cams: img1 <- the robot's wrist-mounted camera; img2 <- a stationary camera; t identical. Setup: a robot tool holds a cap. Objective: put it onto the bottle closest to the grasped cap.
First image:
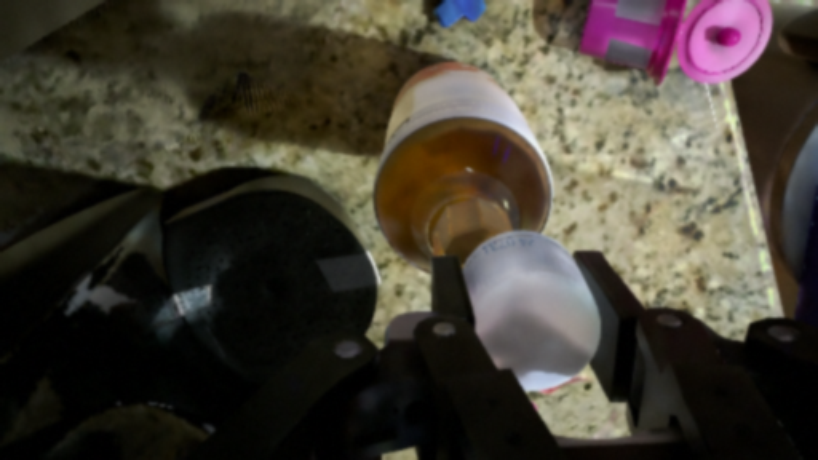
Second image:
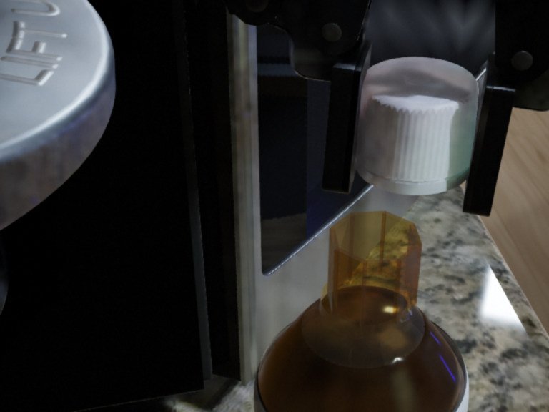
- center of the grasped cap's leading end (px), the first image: (519, 286)
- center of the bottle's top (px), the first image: (478, 265)
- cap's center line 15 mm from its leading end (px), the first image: (526, 315)
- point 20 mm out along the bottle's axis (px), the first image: (484, 298)
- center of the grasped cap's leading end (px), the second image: (412, 164)
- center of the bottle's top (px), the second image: (375, 235)
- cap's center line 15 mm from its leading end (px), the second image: (415, 114)
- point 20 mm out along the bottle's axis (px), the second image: (378, 173)
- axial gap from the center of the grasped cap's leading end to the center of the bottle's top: 21.4 mm
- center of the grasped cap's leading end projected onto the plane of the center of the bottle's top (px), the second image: (407, 231)
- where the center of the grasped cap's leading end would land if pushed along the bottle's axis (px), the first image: (509, 252)
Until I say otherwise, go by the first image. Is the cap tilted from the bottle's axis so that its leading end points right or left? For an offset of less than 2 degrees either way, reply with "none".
none
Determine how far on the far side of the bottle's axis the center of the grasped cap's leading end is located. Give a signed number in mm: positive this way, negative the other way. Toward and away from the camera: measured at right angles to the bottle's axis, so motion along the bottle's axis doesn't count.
-1.9
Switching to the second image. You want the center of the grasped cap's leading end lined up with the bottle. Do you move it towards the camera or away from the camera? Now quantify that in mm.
3.2 mm towards
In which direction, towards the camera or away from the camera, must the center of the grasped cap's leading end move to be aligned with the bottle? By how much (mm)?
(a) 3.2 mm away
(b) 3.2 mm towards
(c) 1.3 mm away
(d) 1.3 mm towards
b
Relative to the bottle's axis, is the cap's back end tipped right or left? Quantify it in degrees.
0.9 degrees left
